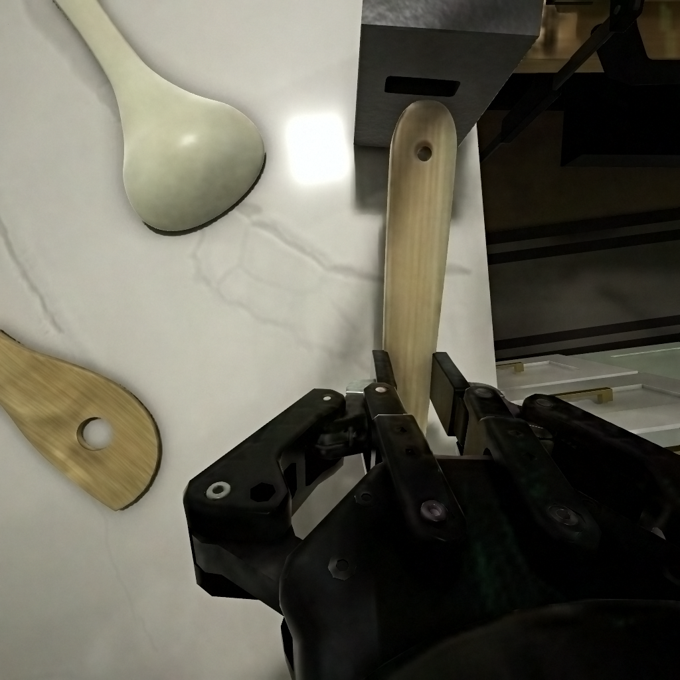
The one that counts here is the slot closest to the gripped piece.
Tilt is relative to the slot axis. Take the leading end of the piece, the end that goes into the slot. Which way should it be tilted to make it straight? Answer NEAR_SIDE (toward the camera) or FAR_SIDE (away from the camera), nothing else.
FAR_SIDE
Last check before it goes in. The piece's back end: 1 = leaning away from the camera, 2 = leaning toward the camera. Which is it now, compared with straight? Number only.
1
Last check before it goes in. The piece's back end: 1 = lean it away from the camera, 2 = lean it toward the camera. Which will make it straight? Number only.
2
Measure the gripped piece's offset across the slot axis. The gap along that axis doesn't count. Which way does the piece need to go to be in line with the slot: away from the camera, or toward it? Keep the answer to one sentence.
It needs to go away from the camera.
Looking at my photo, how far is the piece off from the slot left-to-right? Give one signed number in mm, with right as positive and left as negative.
+3 mm
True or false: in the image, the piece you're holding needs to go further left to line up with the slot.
True
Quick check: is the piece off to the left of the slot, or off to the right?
It's off to the right.
